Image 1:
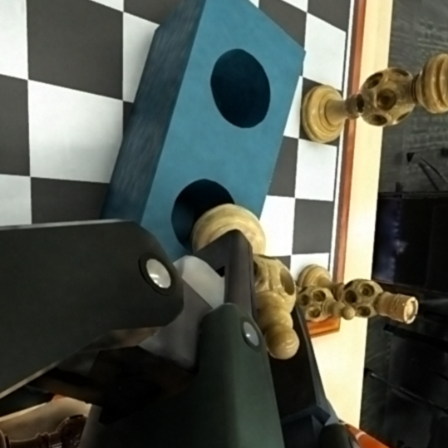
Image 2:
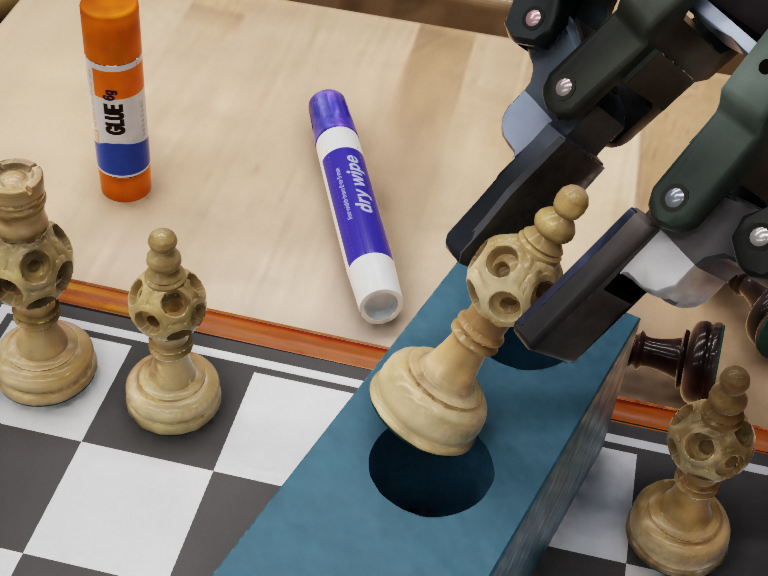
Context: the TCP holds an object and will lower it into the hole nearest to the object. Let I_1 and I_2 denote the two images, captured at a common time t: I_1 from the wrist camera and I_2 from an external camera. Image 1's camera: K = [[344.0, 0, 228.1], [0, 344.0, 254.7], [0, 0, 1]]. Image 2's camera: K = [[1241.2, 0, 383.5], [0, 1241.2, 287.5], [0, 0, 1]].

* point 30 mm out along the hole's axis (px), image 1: (253, 220)

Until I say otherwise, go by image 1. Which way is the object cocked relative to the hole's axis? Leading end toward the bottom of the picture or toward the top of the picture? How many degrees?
up, 16.4 deg

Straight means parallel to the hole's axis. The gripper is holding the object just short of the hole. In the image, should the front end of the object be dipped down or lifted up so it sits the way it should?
down
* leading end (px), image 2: (420, 414)
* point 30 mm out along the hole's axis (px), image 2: (444, 379)
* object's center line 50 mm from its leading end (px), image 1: (261, 305)
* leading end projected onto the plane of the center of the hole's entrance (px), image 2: (417, 435)
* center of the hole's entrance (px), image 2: (431, 465)
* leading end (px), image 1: (226, 240)
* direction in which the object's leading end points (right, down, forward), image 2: [-0.48, 0.74, 0.48]

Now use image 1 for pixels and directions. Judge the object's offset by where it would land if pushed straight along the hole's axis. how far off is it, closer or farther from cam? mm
farther, 6 mm

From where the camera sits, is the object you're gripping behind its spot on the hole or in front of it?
Behind

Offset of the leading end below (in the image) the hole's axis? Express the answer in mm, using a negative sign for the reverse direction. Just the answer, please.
8

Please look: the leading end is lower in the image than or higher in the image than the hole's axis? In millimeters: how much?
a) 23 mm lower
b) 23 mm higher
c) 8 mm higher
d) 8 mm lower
d
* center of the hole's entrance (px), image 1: (206, 217)
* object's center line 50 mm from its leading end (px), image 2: (535, 255)
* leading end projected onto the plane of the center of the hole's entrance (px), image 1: (215, 238)

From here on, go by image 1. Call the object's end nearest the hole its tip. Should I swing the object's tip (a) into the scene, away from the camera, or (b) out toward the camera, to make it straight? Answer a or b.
b
